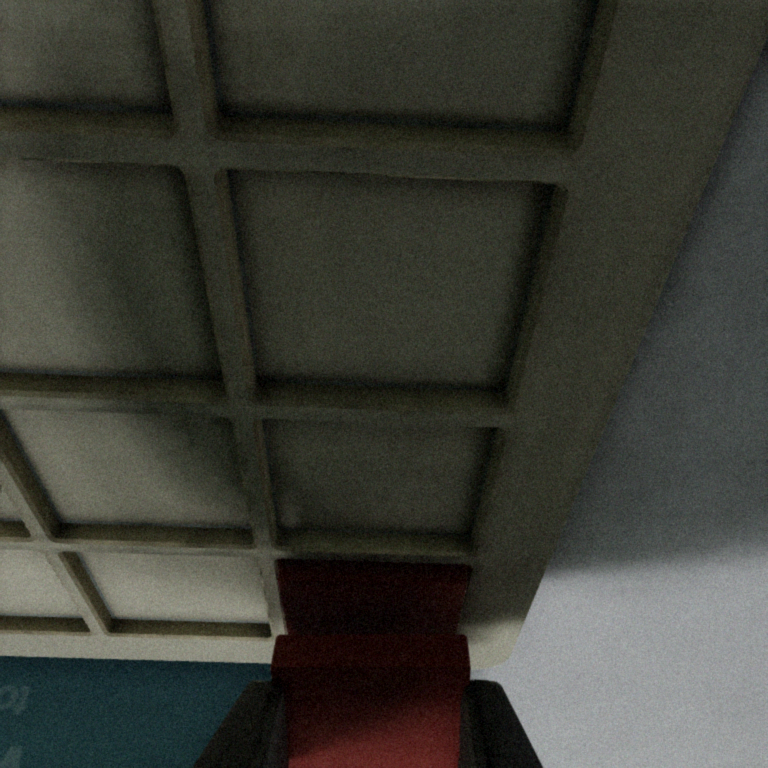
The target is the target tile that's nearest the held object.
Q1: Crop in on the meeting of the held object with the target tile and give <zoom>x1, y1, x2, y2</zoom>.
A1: <zoom>150, 368, 550, 768</zoom>
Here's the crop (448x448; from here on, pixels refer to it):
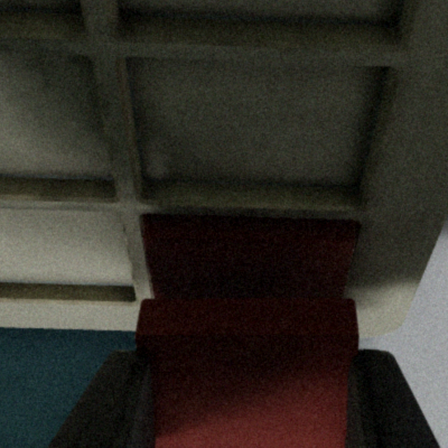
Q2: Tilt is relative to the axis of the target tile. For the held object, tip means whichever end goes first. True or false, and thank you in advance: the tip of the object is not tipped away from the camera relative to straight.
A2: False
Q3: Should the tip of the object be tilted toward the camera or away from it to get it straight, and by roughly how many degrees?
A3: Toward the camera, 18.8°
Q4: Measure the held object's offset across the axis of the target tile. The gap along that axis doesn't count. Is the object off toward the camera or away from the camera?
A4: away from the camera
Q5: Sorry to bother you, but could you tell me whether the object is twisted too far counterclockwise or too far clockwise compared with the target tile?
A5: Counterclockwise
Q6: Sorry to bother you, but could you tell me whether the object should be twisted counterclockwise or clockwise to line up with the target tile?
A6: Clockwise
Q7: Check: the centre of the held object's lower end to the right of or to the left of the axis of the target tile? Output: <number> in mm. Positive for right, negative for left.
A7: 0
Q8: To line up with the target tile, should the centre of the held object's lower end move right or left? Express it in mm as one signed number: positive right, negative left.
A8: 0
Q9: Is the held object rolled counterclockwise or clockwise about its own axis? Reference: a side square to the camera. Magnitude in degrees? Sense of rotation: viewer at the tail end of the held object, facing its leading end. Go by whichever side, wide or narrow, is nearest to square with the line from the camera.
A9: counterclockwise, 2.1 degrees
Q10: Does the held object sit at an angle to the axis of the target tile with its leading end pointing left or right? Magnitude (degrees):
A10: right, 0.3 degrees
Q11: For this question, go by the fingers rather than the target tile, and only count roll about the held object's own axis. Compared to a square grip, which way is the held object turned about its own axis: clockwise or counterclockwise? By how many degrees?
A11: counterclockwise, 2.0 degrees
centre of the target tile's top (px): (248, 286)
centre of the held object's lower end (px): (249, 369)
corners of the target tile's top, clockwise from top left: (140, 237), (357, 241), (338, 327), (157, 323)
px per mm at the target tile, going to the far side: 3.4
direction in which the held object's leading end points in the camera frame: [0.01, -0.48, 0.88]
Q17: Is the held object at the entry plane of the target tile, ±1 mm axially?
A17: no
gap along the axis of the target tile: 9 mm
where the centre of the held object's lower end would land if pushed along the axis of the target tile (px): (251, 298)
